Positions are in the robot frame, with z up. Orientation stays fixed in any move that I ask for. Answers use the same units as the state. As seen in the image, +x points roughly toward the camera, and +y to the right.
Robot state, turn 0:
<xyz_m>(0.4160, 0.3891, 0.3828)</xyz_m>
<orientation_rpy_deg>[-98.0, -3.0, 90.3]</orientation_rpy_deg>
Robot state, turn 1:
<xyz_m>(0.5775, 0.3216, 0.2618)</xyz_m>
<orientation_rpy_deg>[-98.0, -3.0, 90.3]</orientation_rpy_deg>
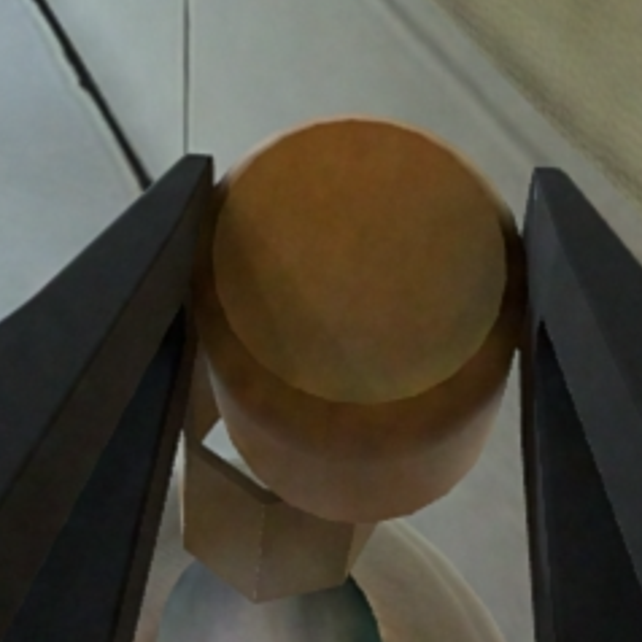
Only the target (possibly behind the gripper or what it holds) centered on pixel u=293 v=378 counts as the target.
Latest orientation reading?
[-98.0, -3.0, 90.3]
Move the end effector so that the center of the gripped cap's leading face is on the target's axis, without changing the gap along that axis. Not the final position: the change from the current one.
(0.0005, -0.0073, 0.0000)
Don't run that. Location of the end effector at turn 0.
(0.4160, 0.3891, 0.3828)
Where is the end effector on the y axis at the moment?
0.3216
